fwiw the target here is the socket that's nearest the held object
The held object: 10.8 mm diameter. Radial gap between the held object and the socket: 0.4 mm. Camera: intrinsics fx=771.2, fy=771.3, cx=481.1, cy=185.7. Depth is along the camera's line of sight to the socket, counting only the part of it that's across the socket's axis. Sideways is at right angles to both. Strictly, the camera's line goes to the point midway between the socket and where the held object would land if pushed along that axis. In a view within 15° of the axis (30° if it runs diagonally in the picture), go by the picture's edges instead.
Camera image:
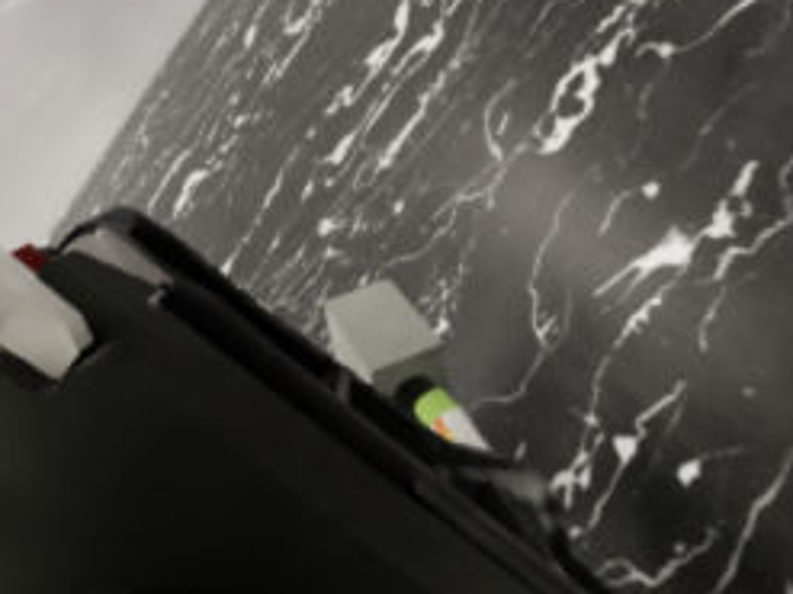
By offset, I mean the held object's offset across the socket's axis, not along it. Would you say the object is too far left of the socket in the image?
No
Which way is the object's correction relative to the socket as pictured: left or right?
Left
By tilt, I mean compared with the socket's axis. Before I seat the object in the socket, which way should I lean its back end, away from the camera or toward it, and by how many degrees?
Toward the camera, by 20.2 degrees.
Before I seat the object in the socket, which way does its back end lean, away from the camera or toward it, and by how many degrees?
Away from the camera, by 20.2 degrees.
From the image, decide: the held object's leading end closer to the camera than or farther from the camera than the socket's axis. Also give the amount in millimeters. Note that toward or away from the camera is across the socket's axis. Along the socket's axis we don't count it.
1.5 mm farther
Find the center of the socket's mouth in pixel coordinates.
(413, 395)
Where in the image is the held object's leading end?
(429, 400)
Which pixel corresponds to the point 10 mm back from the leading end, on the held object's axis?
(450, 431)
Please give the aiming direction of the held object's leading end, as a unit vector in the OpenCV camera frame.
[-0.56, -0.60, 0.57]
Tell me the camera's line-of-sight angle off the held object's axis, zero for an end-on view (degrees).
65.0
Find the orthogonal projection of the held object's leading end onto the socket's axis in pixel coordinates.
(418, 402)
